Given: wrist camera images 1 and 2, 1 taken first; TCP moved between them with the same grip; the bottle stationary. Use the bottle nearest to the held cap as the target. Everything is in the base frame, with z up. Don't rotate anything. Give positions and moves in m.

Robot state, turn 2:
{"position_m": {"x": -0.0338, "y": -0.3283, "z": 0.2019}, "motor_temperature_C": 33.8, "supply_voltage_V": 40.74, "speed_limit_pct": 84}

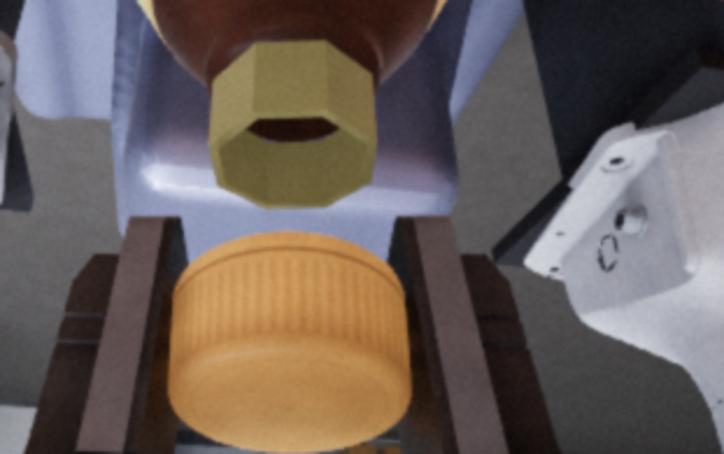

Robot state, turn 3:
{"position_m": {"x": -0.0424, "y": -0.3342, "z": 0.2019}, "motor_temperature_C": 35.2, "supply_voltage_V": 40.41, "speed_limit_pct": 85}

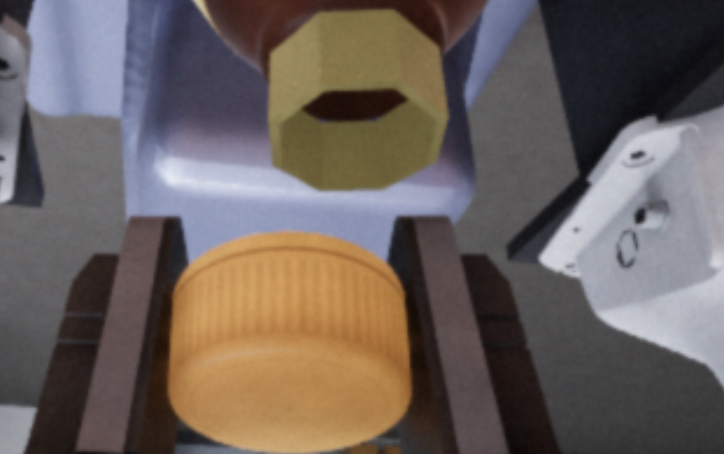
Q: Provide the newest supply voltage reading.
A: 40.41 V
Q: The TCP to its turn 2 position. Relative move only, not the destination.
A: {"x": 0.0086, "y": 0.0059, "z": 0.0000}
